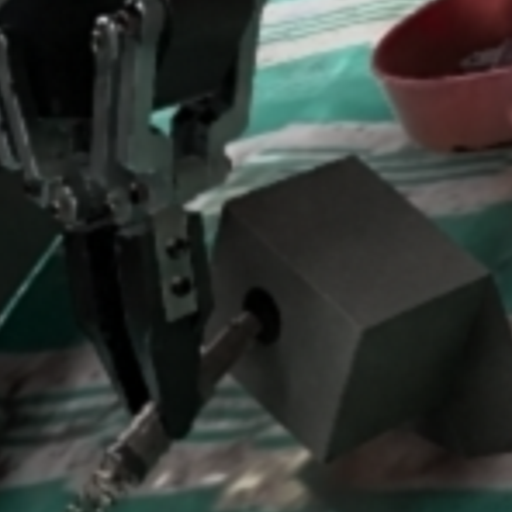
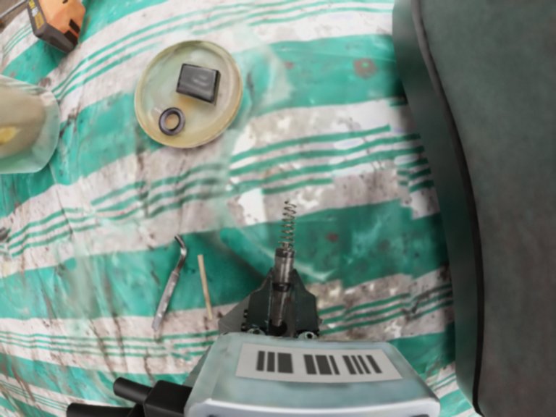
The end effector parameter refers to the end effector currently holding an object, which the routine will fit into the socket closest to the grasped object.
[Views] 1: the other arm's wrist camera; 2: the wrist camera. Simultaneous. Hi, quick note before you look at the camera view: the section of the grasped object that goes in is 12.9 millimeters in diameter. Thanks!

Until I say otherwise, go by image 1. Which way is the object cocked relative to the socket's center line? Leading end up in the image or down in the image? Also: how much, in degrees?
Up, 22 degrees
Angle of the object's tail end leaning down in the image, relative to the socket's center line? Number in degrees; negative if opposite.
+22
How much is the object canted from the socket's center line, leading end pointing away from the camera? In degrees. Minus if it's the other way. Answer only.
-9
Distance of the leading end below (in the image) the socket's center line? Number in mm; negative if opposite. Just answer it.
+0.1
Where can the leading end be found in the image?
[252, 320]
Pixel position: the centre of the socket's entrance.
[262, 316]
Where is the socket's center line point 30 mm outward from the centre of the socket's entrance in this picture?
[178, 355]
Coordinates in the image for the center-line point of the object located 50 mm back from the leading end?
[135, 453]
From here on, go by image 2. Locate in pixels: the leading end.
[276, 324]
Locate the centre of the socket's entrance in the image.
[275, 327]
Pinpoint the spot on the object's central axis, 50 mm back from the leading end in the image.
[284, 257]
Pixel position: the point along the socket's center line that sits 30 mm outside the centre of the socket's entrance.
[279, 298]
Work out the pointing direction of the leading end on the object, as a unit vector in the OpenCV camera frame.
[-0.11, 0.99, 0.03]
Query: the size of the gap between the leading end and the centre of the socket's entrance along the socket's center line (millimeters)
3.3 mm
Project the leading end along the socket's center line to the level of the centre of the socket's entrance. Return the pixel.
[276, 326]
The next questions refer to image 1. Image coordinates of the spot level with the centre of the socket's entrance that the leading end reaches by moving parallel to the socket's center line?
[261, 316]
